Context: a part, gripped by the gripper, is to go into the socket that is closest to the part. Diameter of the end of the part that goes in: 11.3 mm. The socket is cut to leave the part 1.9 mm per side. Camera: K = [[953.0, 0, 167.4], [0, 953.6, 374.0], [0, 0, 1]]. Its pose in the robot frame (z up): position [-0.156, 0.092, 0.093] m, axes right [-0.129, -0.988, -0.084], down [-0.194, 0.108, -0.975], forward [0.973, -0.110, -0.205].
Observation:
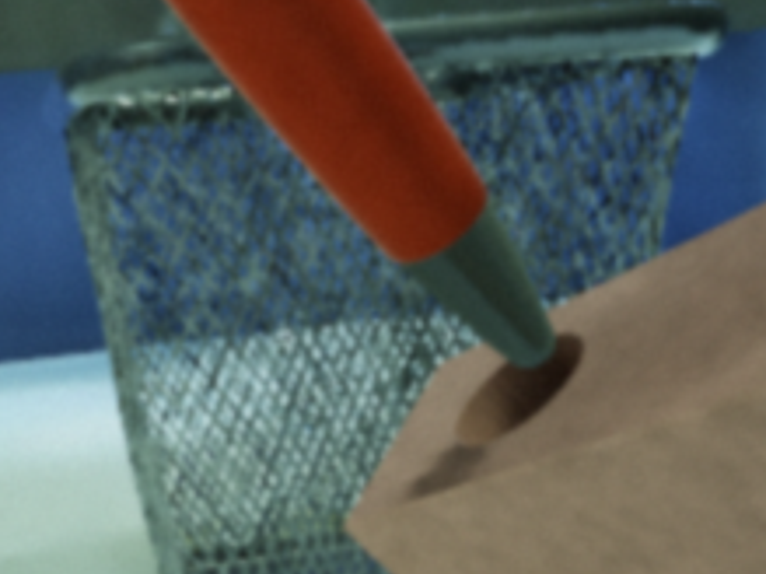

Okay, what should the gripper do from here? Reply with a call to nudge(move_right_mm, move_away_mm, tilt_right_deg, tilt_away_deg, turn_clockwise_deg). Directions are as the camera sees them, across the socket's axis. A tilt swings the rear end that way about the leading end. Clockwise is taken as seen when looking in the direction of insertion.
nudge(-3.6, 1.3, -5, 15, 0)
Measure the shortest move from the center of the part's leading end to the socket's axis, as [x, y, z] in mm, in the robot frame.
[2.1, 2.3, -2.3]
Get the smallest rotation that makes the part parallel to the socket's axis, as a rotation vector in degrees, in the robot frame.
[-2, 12, -10]
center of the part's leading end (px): (536, 352)
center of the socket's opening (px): (516, 389)
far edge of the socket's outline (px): (498, 368)
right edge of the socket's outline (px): (579, 335)
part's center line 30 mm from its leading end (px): (349, 109)
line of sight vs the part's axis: 55°
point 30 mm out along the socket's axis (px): (298, 165)
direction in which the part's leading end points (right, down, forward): [0.65, 0.65, 0.38]
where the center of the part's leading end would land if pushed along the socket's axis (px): (550, 367)
